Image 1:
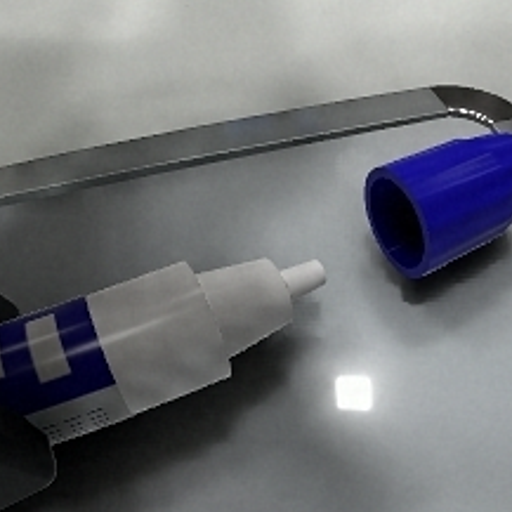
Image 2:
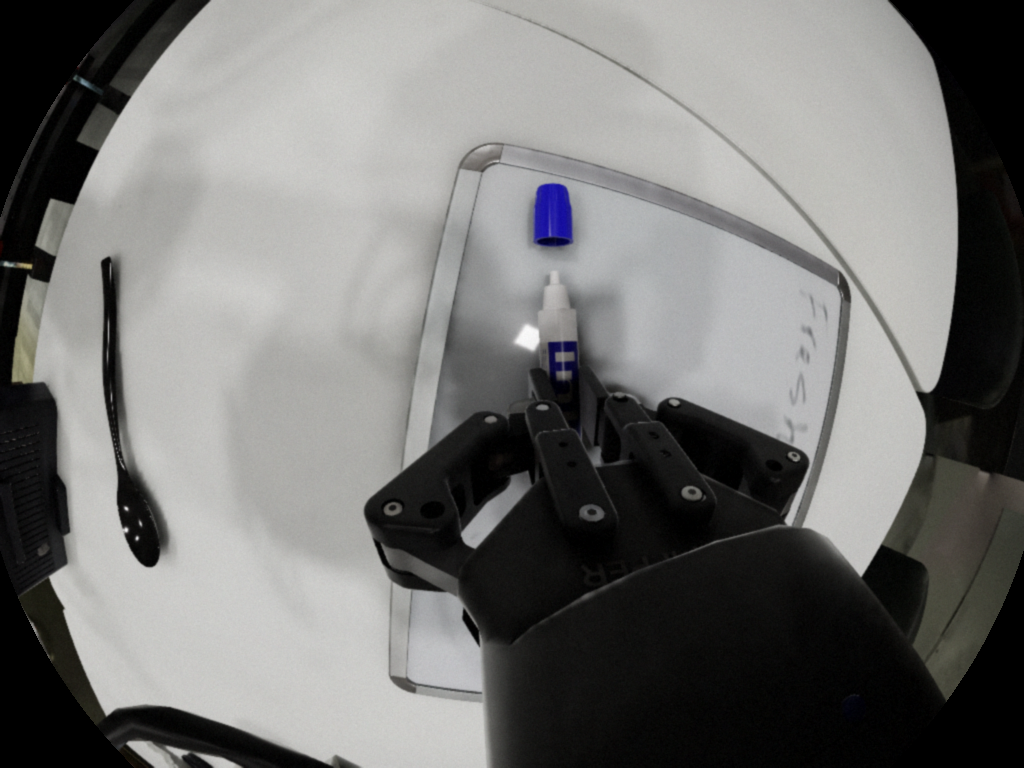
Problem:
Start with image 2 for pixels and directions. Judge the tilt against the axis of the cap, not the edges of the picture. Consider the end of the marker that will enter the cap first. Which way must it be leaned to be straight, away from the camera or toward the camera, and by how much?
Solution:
Toward the camera, 2°
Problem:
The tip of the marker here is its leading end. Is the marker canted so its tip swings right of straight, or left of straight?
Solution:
Left
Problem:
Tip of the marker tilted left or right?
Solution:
Left
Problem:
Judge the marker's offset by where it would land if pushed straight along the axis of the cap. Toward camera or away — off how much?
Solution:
3.1 mm away from the camera.
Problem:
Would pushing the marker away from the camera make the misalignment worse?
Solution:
Yes
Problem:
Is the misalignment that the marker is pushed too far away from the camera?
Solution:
Yes
